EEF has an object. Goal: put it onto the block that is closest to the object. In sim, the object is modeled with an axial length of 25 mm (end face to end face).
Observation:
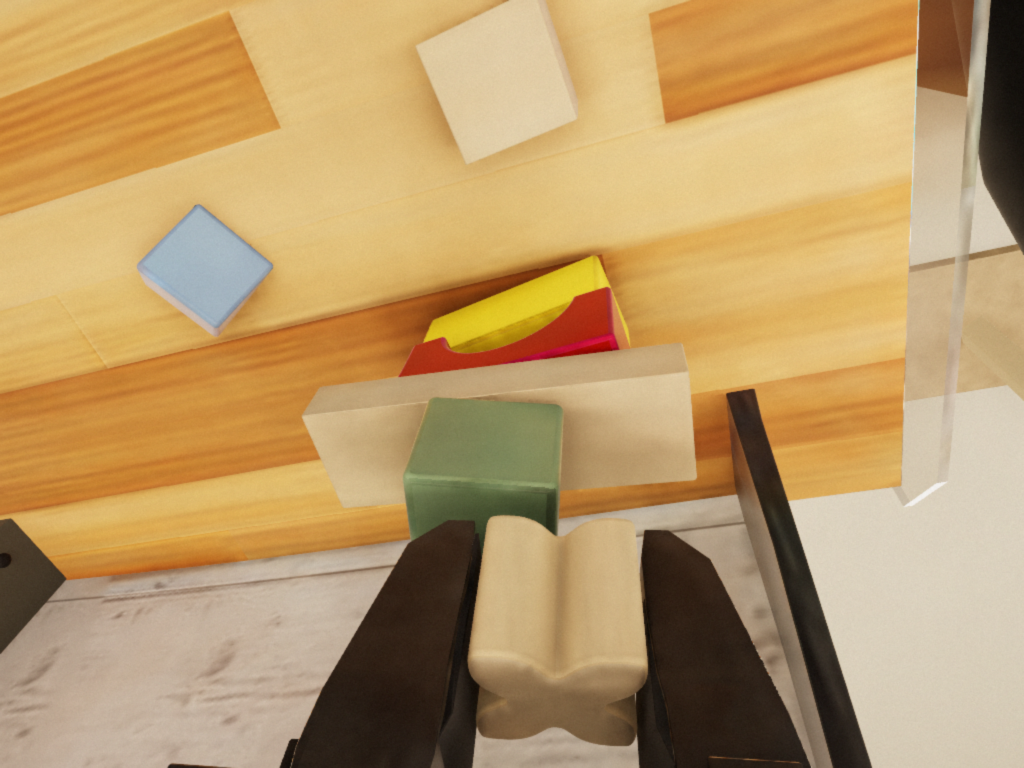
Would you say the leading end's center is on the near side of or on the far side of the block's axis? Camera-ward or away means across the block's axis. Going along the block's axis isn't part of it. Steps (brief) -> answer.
Leading end at (559, 560), block at (481, 541)
Gap along the axis ≈ 8.9 mm
Pushed straight on, it lands at (561, 524)
Its miss has a component of 27.5 px to the near side
Scale that way ≈ 3.78 px/mm
Offset = 27.5 / 3.78 = 7.3 mm
Final answer: Near side
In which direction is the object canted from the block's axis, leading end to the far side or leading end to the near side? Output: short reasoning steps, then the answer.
Leading end at (559, 560)
20 mm back along its center line: (556, 671)
If it were straight, that would be at (554, 664)
The difference has a component of 7.0 px to the far side
At about 4.1 px/mm, that's 7.0 / 4.1 = 1.7 mm
Its tail end leans asin(1.7 / 20) = 5° that way, so its leading end points to the near side
Final answer: Near side
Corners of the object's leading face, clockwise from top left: (485, 510), (636, 515), (625, 606), (493, 599)
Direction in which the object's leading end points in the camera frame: [0.08, -0.60, 0.79]
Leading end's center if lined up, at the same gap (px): (474, 577)
